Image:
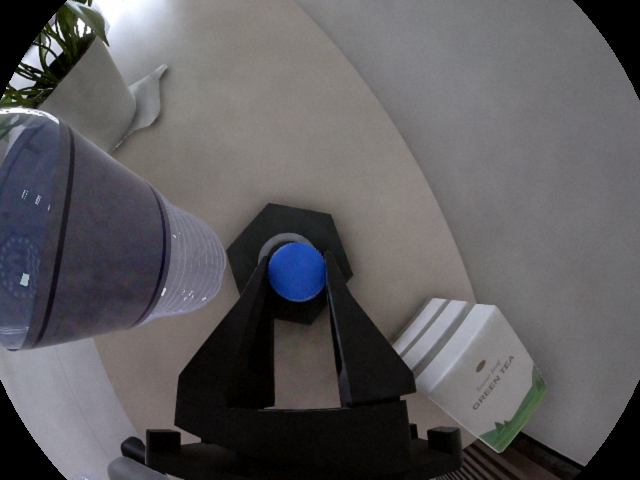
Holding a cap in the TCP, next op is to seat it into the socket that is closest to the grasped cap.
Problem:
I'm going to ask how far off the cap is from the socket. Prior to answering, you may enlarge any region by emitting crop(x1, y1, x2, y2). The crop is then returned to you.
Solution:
crop(220, 220, 360, 360)
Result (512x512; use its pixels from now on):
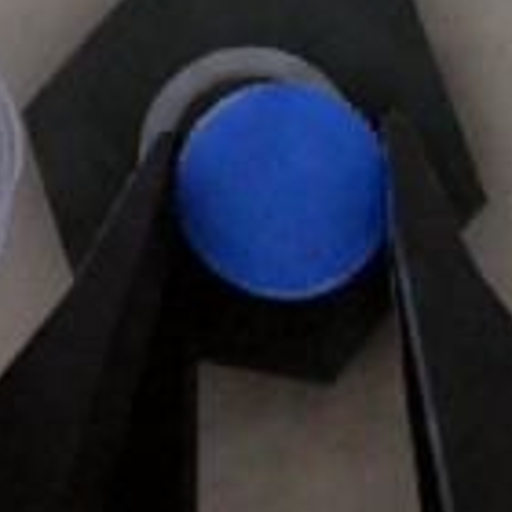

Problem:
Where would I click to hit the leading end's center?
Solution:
(288,197)

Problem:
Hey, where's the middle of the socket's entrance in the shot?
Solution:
(248,157)

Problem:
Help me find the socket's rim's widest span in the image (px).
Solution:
180

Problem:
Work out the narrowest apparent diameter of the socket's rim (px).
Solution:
179

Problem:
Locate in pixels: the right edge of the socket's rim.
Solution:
(339,158)

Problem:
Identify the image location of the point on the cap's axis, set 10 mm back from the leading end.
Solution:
(281,186)

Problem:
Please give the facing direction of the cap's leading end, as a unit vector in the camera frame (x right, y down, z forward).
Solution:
[0.01, 0.29, 0.96]

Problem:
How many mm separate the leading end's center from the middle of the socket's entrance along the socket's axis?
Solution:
Can't tell exactly from nearly end-on: roughly 9 to 25 mm. A look from the side would settle it.

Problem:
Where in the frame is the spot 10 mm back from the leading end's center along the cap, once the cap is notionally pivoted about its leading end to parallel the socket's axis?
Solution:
(286,195)

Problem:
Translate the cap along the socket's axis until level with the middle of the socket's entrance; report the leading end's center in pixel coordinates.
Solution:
(291,199)

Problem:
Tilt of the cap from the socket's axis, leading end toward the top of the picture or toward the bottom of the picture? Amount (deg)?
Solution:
7° down

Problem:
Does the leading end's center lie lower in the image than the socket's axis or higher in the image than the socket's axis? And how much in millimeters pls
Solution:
7 mm lower

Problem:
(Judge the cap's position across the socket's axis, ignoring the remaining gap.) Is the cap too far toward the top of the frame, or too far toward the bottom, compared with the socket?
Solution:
Too far toward the bottom

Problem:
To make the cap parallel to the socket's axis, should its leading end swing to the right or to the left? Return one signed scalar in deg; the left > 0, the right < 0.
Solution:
+4

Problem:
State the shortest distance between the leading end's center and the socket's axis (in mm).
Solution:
10
